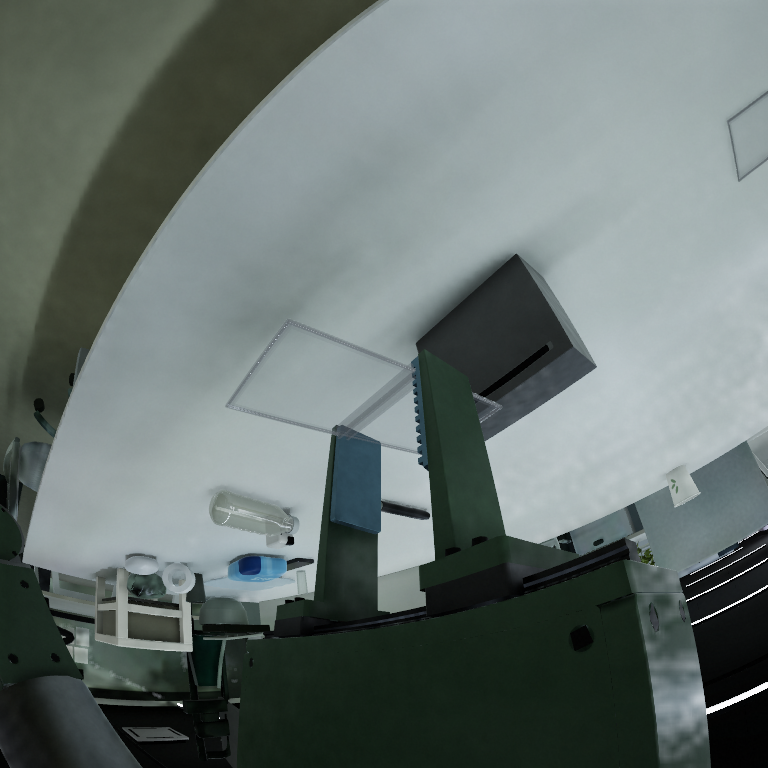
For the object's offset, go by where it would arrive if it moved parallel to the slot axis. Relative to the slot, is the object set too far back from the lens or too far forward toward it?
Too far back from the lens, 8.2 mm.
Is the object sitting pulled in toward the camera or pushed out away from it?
Pushed out away from the camera, 8.2 mm.
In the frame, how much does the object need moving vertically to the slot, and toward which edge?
32.1 mm, toward the top edge
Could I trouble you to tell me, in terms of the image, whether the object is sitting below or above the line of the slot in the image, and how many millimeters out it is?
Below, 32.1 mm
